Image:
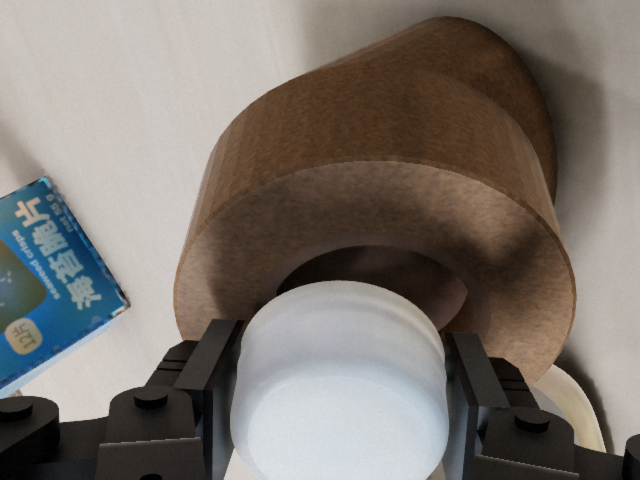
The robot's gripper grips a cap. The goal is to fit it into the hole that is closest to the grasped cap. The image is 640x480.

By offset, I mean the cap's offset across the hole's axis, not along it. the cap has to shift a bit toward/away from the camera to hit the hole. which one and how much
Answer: away, 0.7 mm
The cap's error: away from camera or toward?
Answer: Toward the camera.
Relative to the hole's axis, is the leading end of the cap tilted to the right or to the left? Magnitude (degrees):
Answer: 0 degrees
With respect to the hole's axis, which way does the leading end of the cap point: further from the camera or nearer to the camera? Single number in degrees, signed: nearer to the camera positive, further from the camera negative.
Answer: -8
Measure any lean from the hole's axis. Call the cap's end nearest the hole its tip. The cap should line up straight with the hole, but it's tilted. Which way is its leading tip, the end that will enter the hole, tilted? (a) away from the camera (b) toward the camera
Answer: a
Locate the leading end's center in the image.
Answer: (341,363)
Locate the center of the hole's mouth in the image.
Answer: (371,322)
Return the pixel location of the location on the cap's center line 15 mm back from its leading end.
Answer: (339,417)
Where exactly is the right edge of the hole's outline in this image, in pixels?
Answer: (474,324)
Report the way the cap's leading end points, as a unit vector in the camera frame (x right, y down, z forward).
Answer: [0.05, -0.54, 0.84]
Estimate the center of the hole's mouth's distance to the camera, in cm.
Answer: 16.4 cm
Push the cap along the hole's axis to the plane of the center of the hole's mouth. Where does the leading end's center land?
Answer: (342,319)
